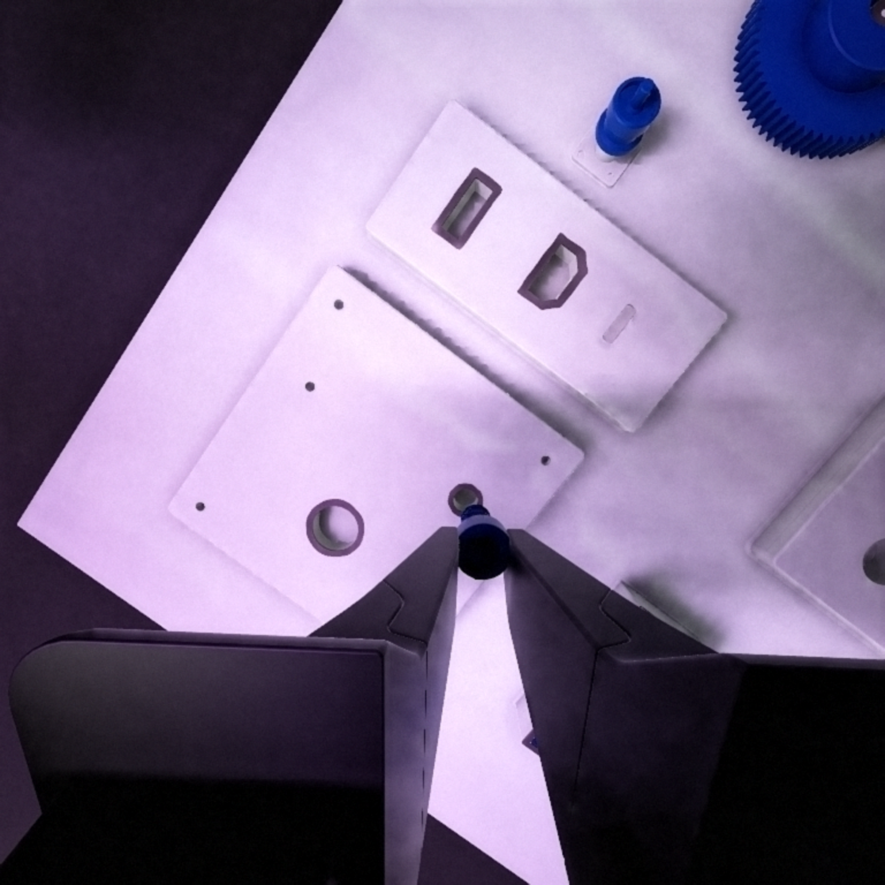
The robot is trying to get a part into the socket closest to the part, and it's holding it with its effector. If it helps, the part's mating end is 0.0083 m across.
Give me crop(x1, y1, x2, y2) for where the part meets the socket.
crop(380, 440, 540, 600)
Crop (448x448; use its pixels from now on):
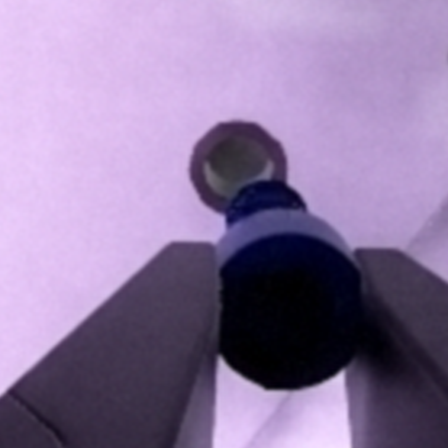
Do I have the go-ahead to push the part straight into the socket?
No. Move the part 2 mm left and 4 mm toward the bottom of the picture. Then slide it straight in.
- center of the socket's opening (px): [238, 170]
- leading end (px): [266, 218]
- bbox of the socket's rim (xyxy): [204, 136, 272, 203]
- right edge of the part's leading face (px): [308, 218]
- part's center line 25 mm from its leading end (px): [285, 300]
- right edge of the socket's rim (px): [273, 170]
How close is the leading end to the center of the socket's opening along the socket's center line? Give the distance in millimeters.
Unclear from nearly end-on: probably 22 to 39 mm. A side view would settle it.
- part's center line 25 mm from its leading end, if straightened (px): [276, 308]
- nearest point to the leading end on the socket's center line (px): [242, 257]
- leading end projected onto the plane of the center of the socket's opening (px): [257, 139]
